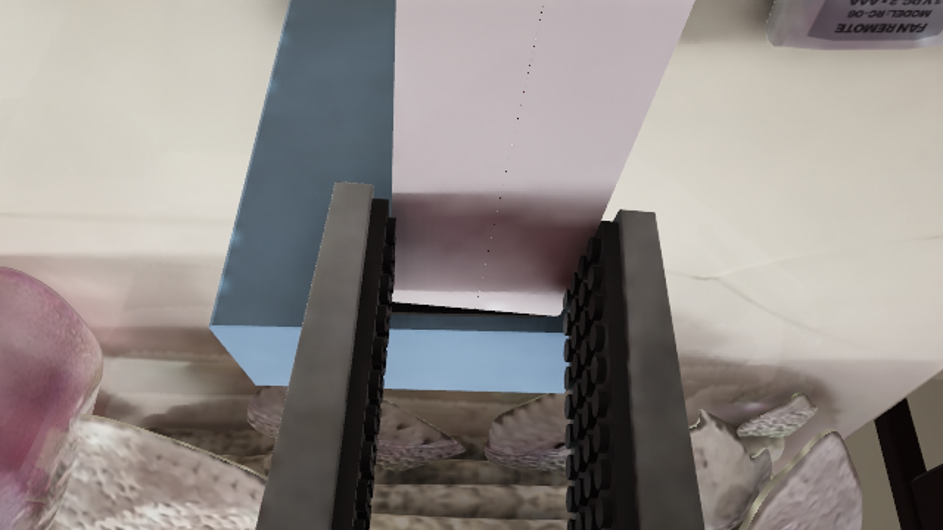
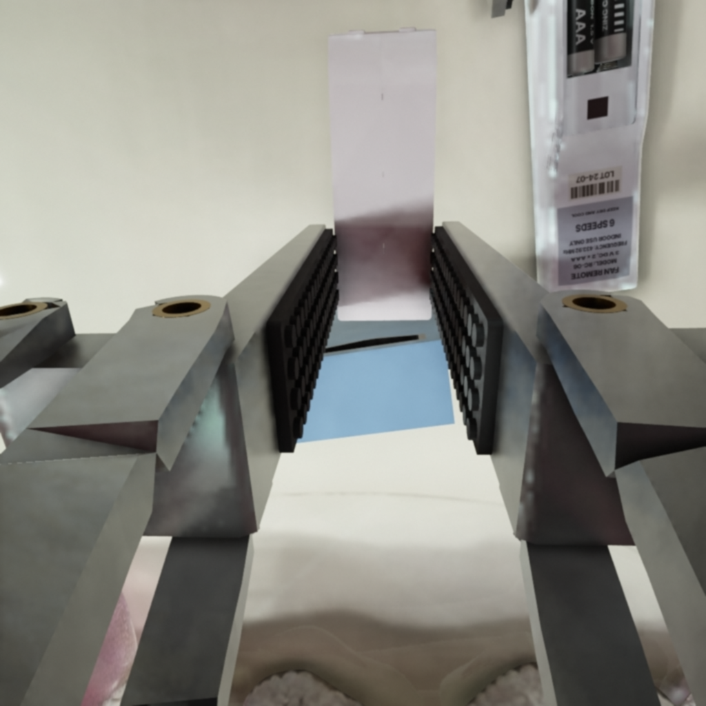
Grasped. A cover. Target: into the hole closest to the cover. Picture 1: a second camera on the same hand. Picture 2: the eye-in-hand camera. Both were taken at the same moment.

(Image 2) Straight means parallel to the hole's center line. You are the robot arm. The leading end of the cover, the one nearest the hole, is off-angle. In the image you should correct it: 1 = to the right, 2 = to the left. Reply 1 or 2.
1
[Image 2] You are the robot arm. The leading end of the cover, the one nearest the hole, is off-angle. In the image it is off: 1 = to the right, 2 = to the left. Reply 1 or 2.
2
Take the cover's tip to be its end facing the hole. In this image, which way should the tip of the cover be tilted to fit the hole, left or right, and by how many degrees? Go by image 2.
Right, 8.7 degrees
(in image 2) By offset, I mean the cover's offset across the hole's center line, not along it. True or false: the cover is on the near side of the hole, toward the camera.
True
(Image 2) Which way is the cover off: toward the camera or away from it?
Toward the camera, 5.6 mm.
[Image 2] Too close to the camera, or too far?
Too close.
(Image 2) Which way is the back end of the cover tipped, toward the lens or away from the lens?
Away from the lens
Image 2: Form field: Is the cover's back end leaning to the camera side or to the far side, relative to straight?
The back end leans 3.7° to the far side.
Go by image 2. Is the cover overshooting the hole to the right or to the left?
right
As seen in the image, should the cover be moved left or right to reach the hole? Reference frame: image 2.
Left
